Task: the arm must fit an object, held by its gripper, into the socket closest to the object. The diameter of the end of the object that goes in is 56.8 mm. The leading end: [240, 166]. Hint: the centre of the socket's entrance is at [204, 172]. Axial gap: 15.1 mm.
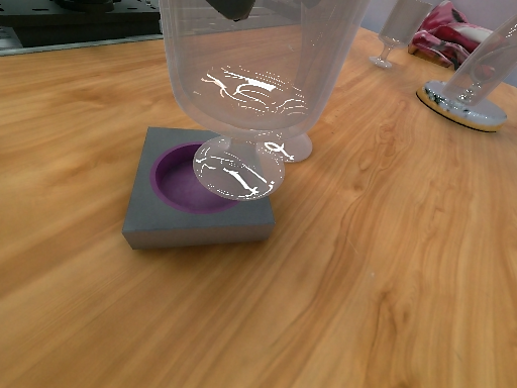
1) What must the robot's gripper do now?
Move the object 23.0 mm left and 6.3 mm away from the camera. Then slide it straight in.
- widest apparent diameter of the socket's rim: 93 px
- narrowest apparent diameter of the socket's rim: 65 px
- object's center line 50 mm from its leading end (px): [251, 85]
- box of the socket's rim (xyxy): [155, 144, 247, 209]
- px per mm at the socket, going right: 1.5
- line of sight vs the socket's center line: 44 degrees
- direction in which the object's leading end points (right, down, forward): [-0.17, 0.63, 0.76]
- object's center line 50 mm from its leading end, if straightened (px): [253, 86]
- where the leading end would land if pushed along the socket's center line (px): [237, 182]
